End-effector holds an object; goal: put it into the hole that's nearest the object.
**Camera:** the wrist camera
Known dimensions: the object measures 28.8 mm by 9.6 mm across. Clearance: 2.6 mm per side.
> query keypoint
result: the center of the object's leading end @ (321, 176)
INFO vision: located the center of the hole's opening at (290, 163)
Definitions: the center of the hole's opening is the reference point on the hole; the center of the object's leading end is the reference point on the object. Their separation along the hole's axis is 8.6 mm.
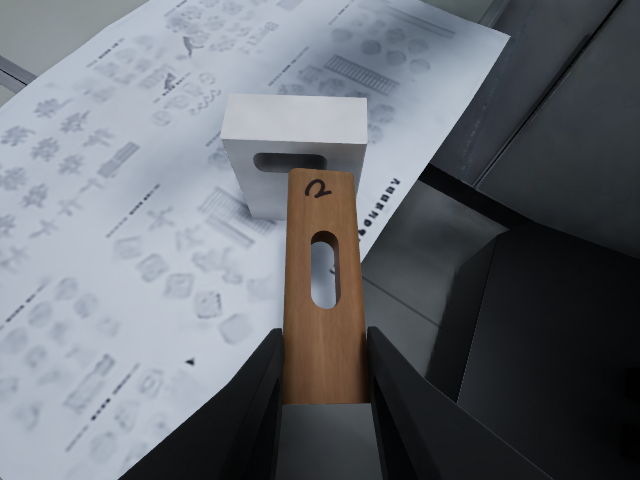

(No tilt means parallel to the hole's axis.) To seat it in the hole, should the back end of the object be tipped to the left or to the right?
left
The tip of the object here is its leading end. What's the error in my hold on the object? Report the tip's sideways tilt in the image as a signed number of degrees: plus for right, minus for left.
-3°
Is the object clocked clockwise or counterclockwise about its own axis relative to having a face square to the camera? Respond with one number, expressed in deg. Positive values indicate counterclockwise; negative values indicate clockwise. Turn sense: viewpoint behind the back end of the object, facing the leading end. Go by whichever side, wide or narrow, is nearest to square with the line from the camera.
-9
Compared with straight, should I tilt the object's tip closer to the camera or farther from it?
Closer to the camera.
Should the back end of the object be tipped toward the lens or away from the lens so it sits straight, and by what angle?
Away from the lens, 4°
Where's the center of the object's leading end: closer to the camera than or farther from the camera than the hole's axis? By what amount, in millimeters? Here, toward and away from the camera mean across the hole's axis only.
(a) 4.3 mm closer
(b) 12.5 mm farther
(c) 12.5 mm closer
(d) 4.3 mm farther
a
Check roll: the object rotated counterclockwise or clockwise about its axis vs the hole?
Clockwise
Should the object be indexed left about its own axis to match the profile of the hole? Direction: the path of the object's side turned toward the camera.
Yes
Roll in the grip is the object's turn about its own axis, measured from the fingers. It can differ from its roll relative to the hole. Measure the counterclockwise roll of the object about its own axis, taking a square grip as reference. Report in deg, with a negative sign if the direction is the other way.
-9
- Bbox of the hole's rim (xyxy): [253, 152, 327, 174]
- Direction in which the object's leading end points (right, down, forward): [-0.02, -0.89, 0.45]
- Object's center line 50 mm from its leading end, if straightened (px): (315, 288)
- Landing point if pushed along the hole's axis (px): (322, 160)
